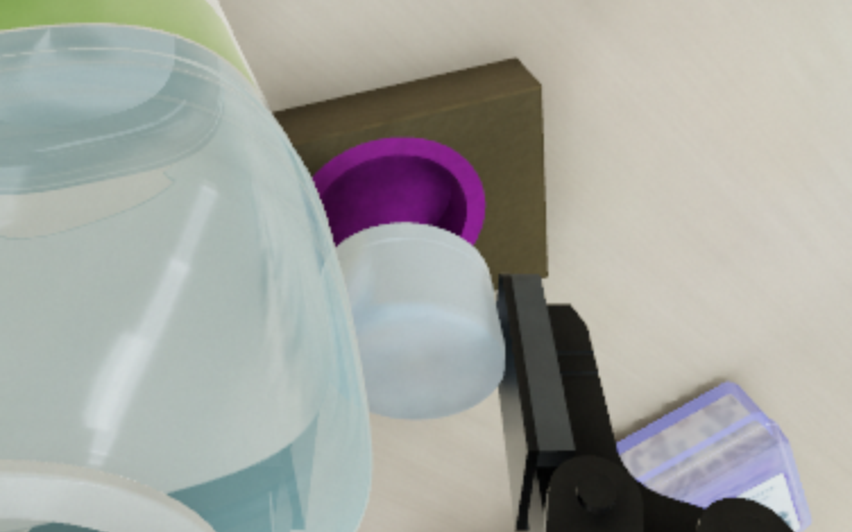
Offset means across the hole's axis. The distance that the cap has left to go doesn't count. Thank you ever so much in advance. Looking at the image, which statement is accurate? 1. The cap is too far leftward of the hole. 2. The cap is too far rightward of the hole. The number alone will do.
1
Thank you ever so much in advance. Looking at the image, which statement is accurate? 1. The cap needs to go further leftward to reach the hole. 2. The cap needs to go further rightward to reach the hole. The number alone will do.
2
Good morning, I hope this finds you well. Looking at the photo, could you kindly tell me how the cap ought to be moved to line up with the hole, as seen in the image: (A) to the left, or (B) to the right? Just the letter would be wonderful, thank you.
B
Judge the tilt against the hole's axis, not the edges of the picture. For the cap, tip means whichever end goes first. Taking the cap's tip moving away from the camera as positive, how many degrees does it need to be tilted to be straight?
3°
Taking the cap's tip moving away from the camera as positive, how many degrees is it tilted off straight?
-3°
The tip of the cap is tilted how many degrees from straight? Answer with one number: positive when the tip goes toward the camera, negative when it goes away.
+3°
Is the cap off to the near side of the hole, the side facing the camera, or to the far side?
near
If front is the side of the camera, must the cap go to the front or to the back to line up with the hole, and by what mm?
To the back, 6.5 mm.
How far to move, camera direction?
6.5 mm away from the camera.
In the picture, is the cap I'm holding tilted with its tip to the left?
No
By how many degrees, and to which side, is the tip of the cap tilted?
15° to the right
